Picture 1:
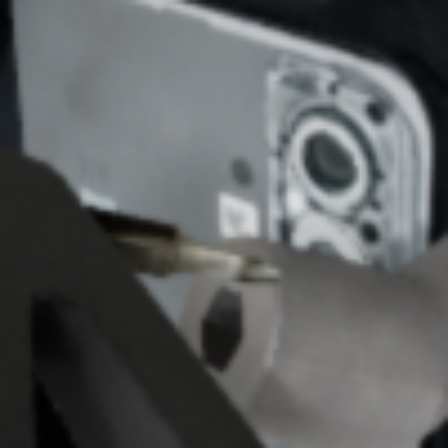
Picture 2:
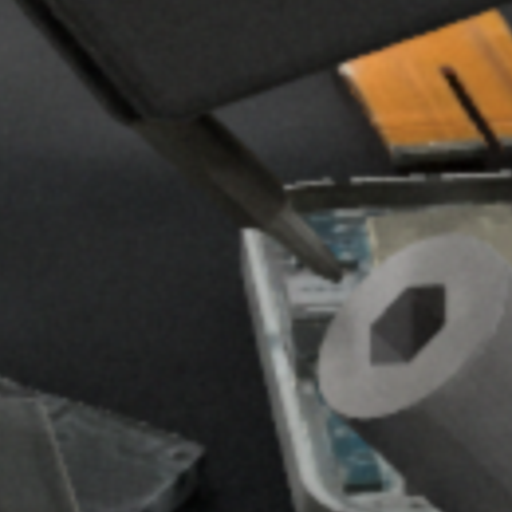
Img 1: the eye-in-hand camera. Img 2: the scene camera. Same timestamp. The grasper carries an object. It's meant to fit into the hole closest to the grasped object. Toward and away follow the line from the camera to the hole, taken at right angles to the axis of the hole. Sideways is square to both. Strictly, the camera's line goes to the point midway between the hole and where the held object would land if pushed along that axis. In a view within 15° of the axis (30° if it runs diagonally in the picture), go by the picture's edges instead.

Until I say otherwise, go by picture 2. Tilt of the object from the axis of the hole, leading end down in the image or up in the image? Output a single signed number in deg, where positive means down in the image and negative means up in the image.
-1
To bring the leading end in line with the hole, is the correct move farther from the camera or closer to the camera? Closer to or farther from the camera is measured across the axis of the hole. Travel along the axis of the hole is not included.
Closer
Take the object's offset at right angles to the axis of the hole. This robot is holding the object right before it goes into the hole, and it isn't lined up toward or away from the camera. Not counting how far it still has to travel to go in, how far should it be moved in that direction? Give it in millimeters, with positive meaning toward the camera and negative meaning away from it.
+9.5 mm
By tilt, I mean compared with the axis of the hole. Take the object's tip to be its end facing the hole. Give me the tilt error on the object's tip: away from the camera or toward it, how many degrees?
Away from the camera, 4°
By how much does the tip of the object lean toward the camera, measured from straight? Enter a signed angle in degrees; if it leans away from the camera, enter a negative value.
-4°
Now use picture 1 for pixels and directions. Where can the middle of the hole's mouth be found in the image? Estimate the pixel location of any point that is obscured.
[222, 329]
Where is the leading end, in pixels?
[276, 275]
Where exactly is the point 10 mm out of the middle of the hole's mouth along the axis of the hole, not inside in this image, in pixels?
[114, 305]
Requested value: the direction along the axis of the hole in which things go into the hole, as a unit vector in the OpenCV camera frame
[0.88, 0.25, 0.40]
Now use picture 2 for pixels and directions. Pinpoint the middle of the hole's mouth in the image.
[407, 324]
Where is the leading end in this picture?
[338, 277]
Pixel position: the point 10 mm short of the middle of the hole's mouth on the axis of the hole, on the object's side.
[324, 241]
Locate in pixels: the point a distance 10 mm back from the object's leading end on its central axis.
[258, 201]
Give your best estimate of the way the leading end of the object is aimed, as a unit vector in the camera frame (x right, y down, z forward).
[0.56, 0.54, 0.63]
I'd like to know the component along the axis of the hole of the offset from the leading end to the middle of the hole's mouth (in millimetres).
0.7
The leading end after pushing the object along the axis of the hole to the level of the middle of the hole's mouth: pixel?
[344, 283]
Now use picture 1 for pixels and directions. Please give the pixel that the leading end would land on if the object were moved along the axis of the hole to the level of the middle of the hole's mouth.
[284, 277]
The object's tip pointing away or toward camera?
toward
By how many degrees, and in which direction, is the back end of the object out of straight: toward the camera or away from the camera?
4°, away from the camera
